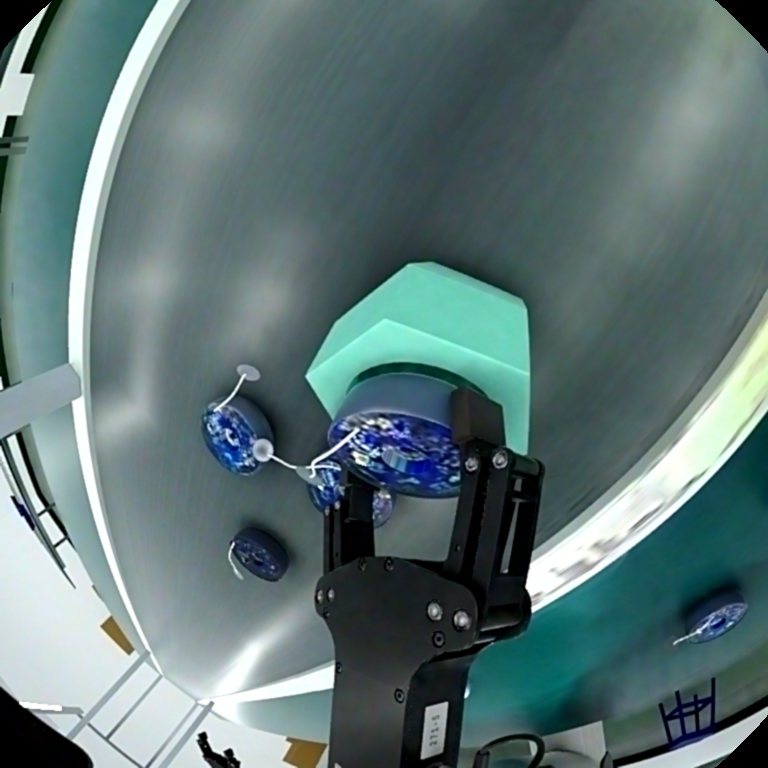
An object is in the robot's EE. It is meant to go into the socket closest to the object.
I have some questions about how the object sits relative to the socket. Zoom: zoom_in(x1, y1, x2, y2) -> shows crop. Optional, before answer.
zoom_in(260, 250, 590, 580)
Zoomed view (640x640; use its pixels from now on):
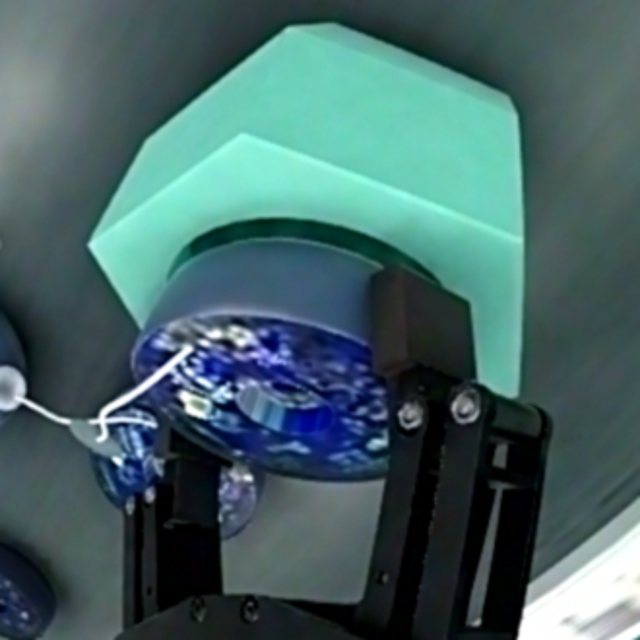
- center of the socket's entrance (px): (310, 326)
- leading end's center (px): (305, 333)
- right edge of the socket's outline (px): (456, 363)
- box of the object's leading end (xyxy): [172, 233, 445, 407]
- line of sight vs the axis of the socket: 55°
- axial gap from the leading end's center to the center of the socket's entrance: 2 mm
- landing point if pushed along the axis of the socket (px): (307, 326)
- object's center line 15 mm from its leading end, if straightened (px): (290, 391)
